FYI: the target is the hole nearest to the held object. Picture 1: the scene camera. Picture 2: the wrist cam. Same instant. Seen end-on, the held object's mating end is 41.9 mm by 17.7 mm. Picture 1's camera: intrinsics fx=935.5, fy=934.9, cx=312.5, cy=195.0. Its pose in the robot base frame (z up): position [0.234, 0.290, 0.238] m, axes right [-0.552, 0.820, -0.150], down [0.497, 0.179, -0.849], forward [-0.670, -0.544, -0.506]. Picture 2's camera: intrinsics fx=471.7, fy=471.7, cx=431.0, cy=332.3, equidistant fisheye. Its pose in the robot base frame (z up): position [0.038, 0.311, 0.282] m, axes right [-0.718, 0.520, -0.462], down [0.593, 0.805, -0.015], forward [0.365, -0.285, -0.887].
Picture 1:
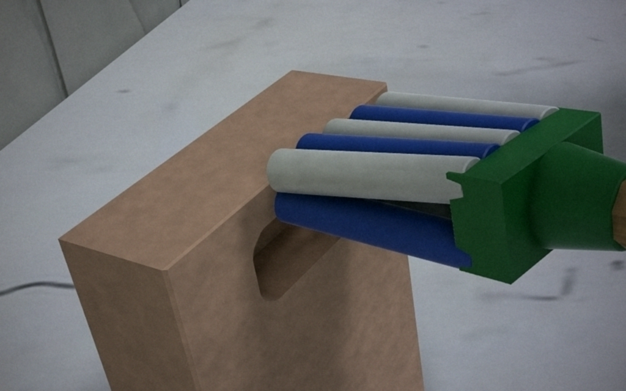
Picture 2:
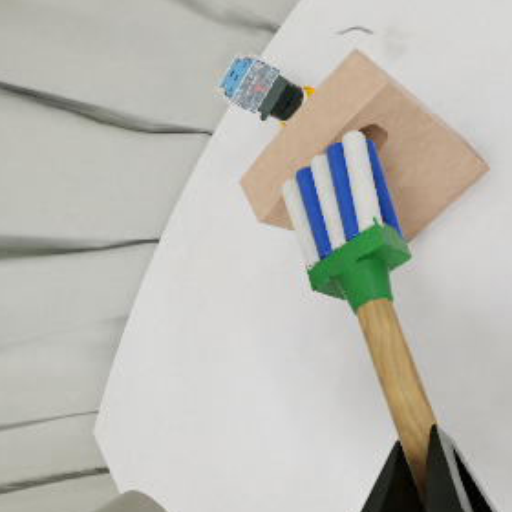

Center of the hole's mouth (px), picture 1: (312, 226)
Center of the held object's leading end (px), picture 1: (337, 153)
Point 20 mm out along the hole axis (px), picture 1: (386, 243)
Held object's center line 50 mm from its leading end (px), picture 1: (541, 192)
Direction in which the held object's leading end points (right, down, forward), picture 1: [-0.70, -0.17, 0.69]
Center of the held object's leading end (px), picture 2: (326, 164)
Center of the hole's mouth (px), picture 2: (348, 161)
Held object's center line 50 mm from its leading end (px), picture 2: (359, 266)
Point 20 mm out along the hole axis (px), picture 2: (368, 191)
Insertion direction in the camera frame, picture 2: [-0.52, -0.81, 0.28]
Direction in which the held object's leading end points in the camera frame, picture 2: [-0.35, -0.88, 0.31]
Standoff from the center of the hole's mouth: 11.2 mm
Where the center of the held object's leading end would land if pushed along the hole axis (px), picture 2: (315, 148)
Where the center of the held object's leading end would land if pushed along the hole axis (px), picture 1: (294, 145)
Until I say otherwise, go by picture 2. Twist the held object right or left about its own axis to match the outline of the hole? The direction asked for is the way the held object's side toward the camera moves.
Left
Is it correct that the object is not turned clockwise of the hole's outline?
No
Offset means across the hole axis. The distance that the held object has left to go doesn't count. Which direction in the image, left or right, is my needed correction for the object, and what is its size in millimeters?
Right, 8.6 mm
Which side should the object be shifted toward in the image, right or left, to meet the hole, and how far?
Right, 8.6 mm
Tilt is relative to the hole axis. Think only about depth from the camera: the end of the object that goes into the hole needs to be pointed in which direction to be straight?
Toward the camera
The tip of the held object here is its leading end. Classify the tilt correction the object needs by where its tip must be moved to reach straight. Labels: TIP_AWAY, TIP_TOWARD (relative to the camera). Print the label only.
TIP_TOWARD
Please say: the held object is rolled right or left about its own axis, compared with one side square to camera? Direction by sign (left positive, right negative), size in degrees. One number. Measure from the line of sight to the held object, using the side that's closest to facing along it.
27.8
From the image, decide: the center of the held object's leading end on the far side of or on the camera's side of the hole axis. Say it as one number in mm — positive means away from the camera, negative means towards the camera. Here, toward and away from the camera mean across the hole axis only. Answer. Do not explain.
-20.1
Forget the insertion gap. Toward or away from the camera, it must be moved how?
Away from the camera
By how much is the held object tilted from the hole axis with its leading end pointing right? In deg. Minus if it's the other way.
10.8
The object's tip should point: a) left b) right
a
